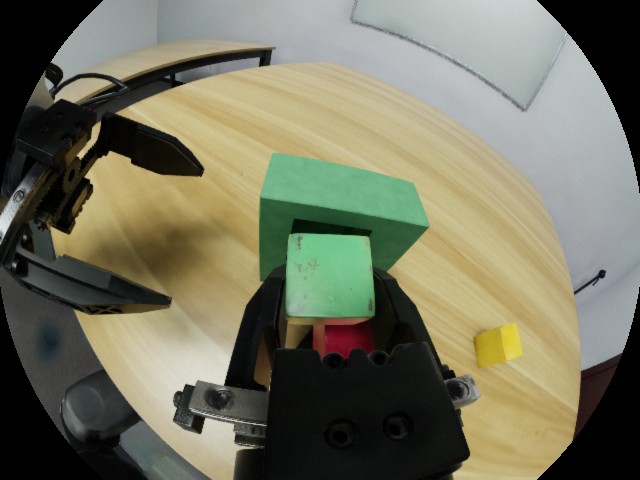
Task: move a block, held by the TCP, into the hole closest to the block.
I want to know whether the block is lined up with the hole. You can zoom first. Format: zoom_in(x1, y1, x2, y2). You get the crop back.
zoom_in(230, 150, 450, 370)
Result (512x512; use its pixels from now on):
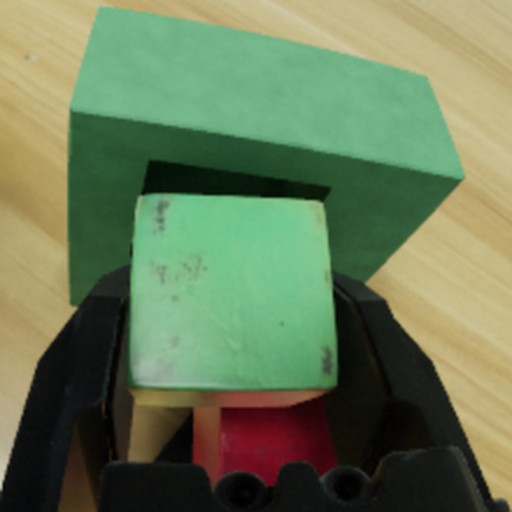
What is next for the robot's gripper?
Swing the block's back end 9° nearer to the camera, pivoting on its leading end. Twist it 8° clockwise, as seen from its back end. Move the block 8.3 mm further from the camera. Then slide it straight in.
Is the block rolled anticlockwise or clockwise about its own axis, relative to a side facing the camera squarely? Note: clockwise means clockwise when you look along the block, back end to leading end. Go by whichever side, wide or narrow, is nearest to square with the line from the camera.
Clockwise
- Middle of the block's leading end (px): (222, 233)
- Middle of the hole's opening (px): (222, 225)
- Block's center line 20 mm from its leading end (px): (223, 314)
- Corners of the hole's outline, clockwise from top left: (148, 158), (334, 187), (275, 273), (129, 256)
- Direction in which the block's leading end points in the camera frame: [0.00, -0.90, 0.44]
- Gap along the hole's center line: 7.7 mm
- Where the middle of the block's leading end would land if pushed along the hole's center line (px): (222, 207)
